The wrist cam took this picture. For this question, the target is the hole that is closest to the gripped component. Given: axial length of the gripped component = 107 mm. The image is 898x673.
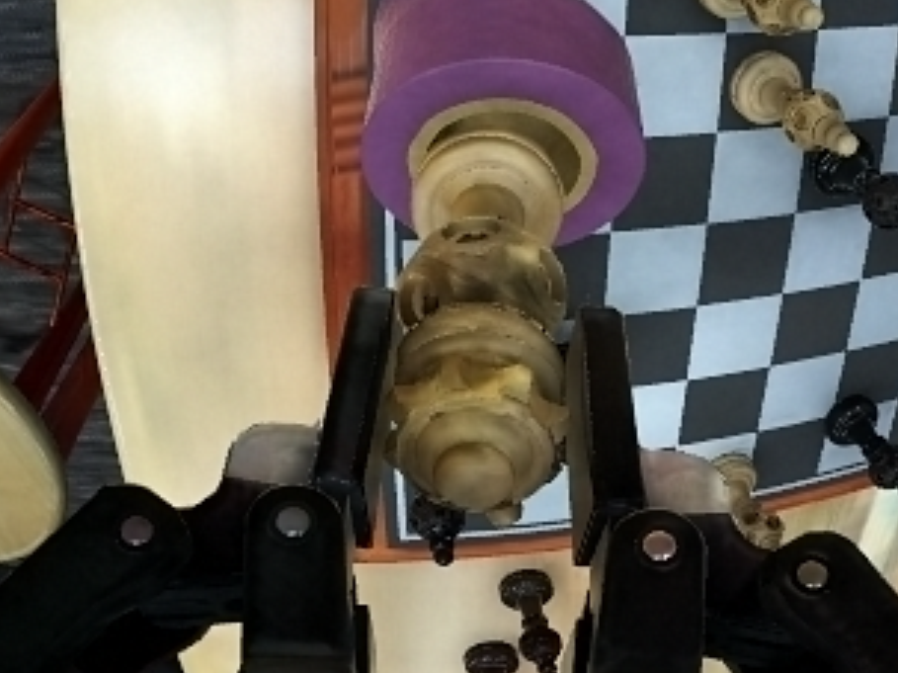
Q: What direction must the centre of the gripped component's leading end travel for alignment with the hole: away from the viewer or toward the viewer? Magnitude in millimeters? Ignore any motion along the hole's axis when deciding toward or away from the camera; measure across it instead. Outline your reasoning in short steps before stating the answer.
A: Leading end at x=487, y=197, hole at x=502, y=168
Gap along the axis ≈ 18.6 mm
Pushed straight in, it lands at x=489, y=143
Its miss has a component of 24.4 px toward the viewer
Scale that way ≈ 2.64 px/mm
Offset = 24.4 / 2.64 = 9.2 mm
Answer: away, 9.2 mm
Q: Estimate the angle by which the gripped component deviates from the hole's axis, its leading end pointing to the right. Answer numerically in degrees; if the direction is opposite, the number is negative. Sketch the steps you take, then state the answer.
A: Leading end at x=487, y=197
50 mm back along its center line: x=489, y=291
If it were straight, that would be at x=482, y=376
The difference has a component of 5.7 px to the right
At about 5.19 px/mm, that's 5.7 / 5.19 = 1.1 mm
Its back end leans asin(1.1 / 50) = 1° that way, so its leading end points to the left
Answer: -1
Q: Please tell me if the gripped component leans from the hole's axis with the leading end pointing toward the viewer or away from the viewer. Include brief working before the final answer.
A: If it were straight, the gripped component would be seen about 49° from end-on
It's seen about 21° from end-on
Its back end leans 49 - 21 = 28° toward the viewer, so its leading end points away from the viewer
Answer: away
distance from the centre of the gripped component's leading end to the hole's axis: 9.9 mm
